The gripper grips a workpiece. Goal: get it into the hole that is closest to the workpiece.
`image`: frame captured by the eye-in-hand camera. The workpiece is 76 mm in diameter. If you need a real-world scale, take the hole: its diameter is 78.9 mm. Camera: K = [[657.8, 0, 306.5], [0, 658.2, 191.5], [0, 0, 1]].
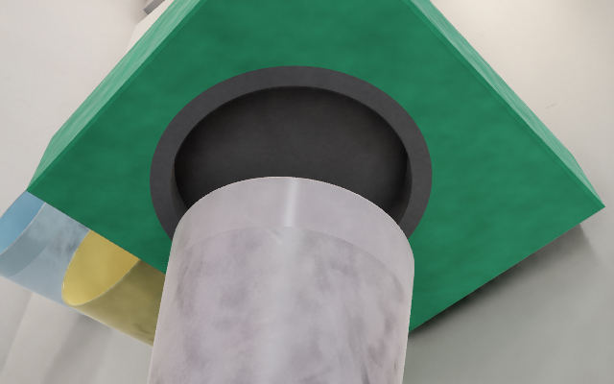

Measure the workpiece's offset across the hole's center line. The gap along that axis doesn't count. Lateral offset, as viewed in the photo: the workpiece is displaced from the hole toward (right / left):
Left

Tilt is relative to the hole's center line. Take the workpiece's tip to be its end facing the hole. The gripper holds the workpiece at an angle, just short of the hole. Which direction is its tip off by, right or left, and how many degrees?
Right, 8 degrees

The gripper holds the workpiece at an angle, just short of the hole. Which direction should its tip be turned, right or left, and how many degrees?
Left, 8 degrees

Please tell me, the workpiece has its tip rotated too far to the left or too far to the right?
Too far to the right.

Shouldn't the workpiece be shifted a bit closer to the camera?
Yes

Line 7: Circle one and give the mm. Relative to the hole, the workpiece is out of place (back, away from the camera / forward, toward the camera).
Back, away from the camera, 12.8 mm

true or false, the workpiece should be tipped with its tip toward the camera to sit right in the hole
false

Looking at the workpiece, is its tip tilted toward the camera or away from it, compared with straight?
toward
